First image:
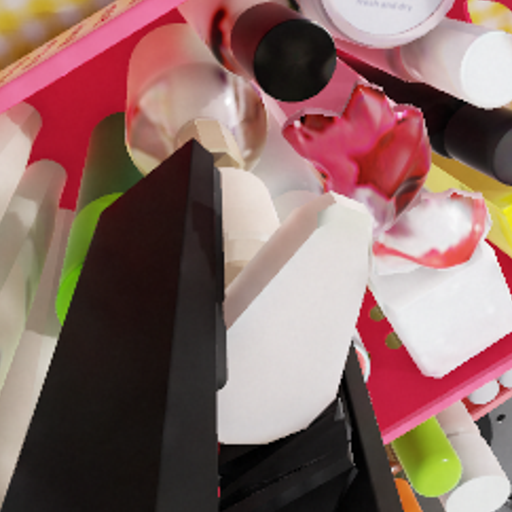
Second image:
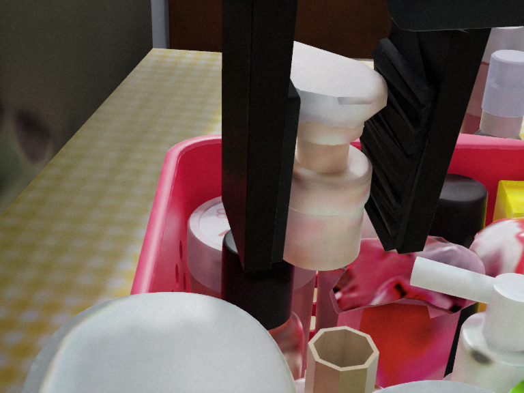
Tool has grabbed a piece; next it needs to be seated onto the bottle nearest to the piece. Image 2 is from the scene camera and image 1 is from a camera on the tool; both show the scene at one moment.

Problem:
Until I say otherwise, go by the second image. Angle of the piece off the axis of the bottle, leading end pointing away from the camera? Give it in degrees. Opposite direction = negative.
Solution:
5
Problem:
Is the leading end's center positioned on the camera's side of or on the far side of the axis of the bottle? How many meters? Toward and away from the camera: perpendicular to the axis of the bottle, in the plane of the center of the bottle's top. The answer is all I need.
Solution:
0.001 m to the far side
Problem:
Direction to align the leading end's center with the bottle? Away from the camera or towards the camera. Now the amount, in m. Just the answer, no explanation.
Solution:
0.001 m towards
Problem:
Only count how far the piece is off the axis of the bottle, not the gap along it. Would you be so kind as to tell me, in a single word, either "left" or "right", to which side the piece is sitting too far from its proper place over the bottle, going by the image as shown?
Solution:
left
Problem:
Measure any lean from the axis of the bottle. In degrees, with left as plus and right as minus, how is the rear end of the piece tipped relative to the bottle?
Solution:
-3°
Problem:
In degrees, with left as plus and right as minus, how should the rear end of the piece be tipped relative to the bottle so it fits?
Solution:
+3°
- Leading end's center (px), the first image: (222,209)
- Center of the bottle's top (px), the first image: (214,174)
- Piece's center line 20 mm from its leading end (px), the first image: (233,271)
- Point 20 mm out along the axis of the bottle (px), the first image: (225,211)
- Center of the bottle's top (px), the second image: (343,347)
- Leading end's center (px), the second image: (315,242)
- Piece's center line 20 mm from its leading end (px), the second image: (323,178)
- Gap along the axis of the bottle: 0.033 m
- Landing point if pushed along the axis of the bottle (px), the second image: (308,341)
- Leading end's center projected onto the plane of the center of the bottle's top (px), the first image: (205,147)
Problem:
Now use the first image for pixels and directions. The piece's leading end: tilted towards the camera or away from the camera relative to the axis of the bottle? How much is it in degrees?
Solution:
3° towards
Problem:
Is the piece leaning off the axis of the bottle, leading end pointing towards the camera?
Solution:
Yes
